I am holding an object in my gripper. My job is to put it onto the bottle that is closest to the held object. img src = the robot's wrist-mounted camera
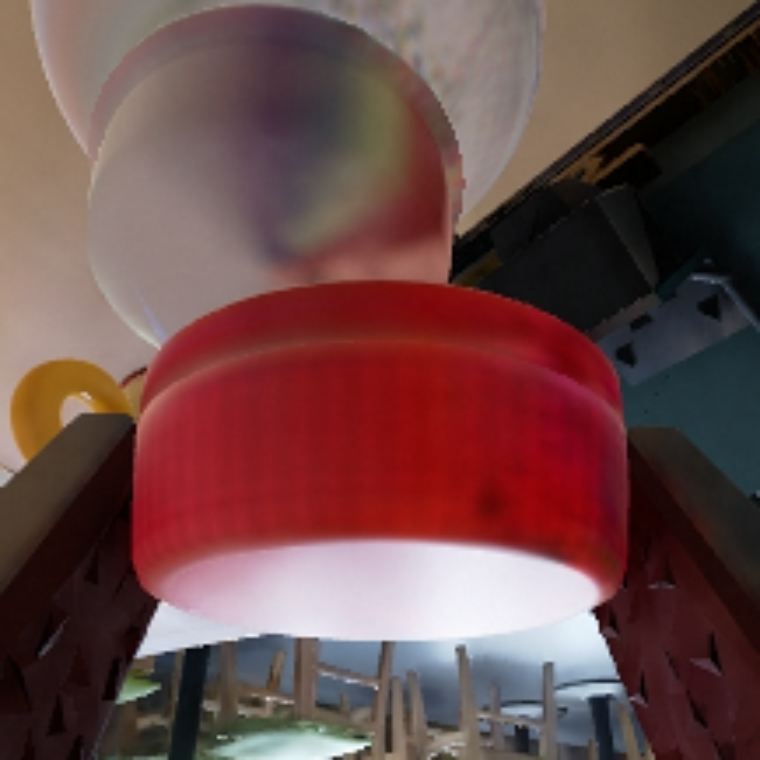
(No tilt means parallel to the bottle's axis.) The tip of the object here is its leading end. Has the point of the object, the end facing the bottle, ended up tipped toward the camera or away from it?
Toward the camera
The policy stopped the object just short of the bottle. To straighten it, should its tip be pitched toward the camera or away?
Its tip should be pitched away from the camera.
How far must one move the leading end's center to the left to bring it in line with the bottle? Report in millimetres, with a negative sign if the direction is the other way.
+11.2
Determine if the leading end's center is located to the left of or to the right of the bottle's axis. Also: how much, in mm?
11.2 mm right
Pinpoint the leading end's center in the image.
(382, 413)
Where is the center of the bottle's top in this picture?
(271, 279)
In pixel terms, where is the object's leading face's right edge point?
(604, 426)
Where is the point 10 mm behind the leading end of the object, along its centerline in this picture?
(381, 519)
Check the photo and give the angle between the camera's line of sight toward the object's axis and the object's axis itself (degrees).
64
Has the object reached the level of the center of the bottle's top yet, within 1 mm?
No
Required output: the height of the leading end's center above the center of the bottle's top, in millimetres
16.5
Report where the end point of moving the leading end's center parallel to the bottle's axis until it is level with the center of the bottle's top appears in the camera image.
(383, 279)
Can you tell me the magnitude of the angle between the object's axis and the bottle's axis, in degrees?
9
